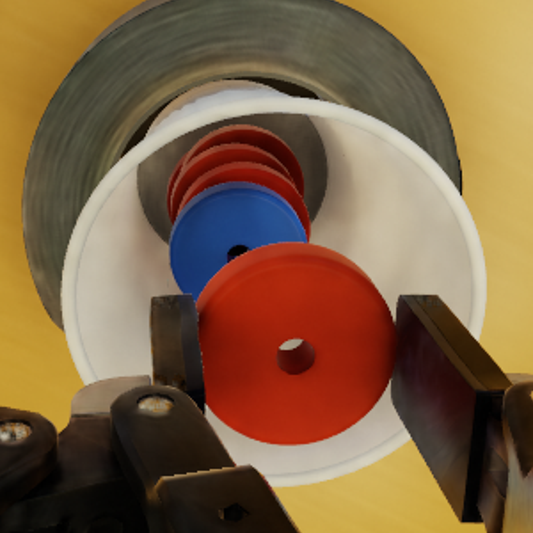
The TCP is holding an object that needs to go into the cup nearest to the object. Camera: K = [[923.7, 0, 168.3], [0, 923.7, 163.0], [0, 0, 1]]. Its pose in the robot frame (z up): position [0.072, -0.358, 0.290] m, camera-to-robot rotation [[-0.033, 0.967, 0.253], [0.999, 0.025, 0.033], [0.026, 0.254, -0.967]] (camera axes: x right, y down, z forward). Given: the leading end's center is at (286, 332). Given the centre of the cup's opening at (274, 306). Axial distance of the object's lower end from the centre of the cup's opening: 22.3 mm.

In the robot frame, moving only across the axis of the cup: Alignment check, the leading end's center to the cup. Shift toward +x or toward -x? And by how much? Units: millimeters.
4 mm +x
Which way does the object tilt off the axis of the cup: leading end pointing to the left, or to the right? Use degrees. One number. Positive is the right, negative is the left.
-1
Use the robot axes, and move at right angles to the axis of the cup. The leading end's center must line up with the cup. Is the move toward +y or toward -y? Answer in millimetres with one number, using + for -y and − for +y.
-1
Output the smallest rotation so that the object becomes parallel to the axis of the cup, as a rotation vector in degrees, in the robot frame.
[1, 0, 0]
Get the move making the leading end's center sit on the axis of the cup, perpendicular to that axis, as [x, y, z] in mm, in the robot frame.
[4.5, 1.1, 0.0]
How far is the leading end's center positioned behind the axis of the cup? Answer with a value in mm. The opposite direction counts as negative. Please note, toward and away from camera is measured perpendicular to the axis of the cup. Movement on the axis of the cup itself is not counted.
-5
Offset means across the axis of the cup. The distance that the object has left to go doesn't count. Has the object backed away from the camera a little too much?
No
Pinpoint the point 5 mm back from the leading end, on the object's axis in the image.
(291, 344)
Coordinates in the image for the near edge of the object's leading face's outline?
(256, 245)
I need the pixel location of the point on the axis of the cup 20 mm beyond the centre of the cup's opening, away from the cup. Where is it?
(289, 349)
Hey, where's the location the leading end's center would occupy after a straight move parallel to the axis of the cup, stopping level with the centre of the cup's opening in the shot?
(270, 286)
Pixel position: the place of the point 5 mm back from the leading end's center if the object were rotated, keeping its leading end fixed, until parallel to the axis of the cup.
(290, 344)
